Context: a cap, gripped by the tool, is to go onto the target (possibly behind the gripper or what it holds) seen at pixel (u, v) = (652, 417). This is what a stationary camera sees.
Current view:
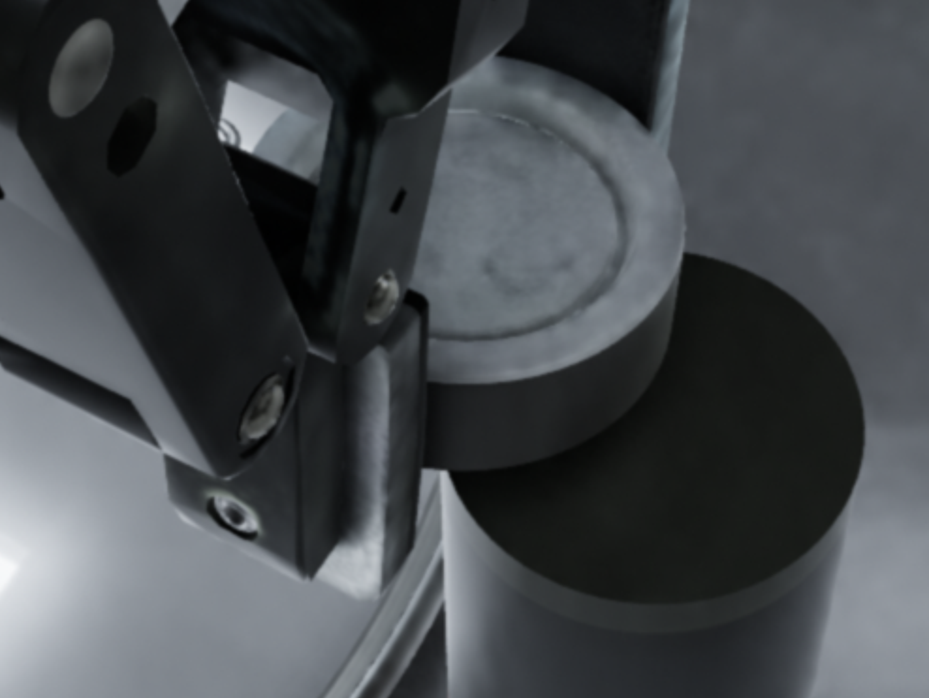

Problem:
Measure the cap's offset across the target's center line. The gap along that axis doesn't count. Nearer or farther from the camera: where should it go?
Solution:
nearer
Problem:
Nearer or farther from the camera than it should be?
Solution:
farther
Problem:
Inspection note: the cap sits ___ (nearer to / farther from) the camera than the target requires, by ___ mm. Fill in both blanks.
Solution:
Farther from, 8 mm
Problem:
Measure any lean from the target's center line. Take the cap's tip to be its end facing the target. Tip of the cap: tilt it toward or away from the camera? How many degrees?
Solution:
Away, 5.2°
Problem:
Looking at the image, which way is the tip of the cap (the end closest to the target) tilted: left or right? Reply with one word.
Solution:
left
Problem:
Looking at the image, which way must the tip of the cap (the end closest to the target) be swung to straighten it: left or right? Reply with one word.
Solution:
right
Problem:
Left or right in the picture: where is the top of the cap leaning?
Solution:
Right
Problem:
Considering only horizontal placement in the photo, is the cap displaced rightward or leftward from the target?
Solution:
It's displaced leftward.
